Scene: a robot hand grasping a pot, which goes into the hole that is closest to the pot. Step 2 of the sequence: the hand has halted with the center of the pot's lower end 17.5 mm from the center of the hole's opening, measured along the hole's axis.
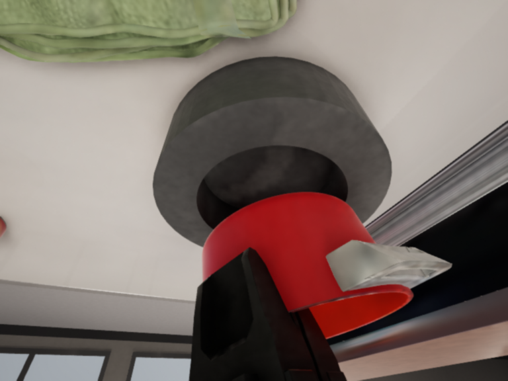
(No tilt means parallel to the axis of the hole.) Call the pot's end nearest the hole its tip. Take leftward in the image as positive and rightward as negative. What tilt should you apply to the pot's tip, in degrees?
-10°
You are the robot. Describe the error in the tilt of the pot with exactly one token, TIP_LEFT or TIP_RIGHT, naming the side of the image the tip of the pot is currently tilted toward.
TIP_LEFT
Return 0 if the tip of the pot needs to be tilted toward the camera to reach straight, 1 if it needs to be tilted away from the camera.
1
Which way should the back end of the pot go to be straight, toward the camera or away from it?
Toward the camera, by 4°.
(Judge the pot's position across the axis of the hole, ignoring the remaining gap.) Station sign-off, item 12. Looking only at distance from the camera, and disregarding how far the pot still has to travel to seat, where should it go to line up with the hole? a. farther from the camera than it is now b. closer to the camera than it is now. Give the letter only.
b
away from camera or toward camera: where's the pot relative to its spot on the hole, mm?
away from camera, 5 mm
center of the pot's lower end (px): (277, 235)
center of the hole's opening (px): (271, 205)
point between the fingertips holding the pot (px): (240, 267)
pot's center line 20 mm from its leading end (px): (288, 271)
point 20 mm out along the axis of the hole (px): (275, 235)
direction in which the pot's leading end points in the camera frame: [-0.21, -0.75, 0.62]
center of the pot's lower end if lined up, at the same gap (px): (274, 231)
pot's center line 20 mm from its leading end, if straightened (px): (281, 271)
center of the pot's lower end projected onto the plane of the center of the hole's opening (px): (274, 209)
